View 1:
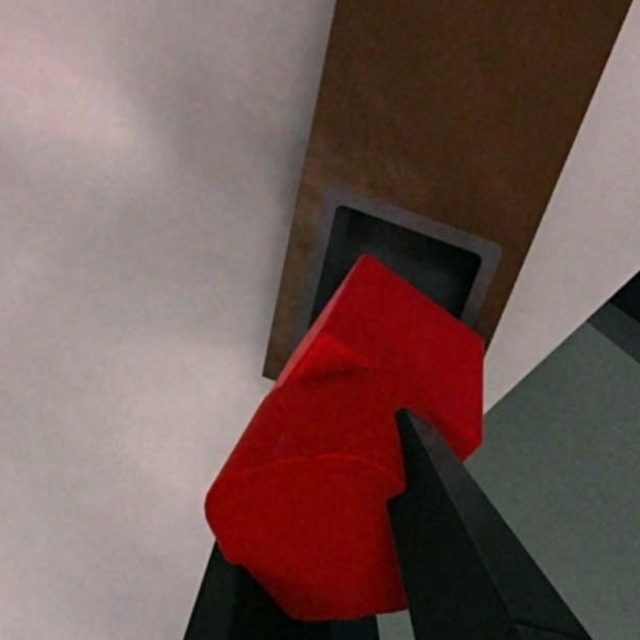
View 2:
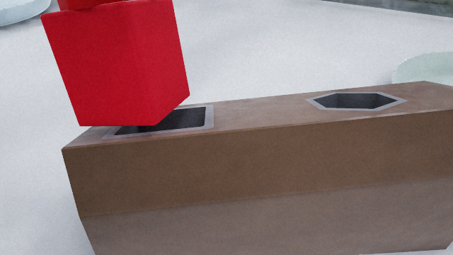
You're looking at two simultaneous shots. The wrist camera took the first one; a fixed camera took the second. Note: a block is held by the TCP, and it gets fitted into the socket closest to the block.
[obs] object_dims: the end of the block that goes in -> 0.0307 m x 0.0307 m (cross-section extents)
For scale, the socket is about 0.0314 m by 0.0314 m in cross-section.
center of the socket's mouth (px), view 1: [388, 300]
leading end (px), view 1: [384, 350]
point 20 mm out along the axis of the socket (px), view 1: [363, 332]
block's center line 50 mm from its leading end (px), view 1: [335, 504]
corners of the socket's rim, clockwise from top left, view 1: [337, 202], [483, 256], [433, 388], [305, 339]
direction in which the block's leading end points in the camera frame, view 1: [0.13, -0.55, 0.83]
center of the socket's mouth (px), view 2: [165, 119]
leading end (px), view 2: [138, 109]
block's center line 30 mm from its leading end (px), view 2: [116, 26]
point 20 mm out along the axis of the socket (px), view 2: [157, 67]
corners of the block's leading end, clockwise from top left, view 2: [77, 126], [126, 97], [191, 94], [155, 126]
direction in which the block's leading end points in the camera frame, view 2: [0.13, 0.91, 0.40]
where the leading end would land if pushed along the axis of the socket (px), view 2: [141, 123]
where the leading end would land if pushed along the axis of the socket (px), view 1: [390, 341]
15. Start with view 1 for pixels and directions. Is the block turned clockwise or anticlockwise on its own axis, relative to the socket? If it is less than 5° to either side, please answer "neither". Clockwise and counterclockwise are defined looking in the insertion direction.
clockwise
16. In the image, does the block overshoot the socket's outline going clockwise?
Yes.
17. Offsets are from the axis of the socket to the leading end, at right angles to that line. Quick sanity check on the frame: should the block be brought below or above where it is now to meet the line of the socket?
Above
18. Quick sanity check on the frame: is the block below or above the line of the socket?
Below
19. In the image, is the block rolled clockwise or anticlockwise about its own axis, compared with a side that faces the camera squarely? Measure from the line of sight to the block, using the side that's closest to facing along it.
clockwise
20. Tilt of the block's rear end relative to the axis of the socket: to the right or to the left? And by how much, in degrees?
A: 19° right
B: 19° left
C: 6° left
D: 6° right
D
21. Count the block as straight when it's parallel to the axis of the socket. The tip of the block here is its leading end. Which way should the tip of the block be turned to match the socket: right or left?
Right
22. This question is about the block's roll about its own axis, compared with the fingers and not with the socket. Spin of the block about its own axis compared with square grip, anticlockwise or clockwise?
anticlockwise
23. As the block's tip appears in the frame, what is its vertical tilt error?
Tip tilted up
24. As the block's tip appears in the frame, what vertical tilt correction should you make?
Tip tilted down
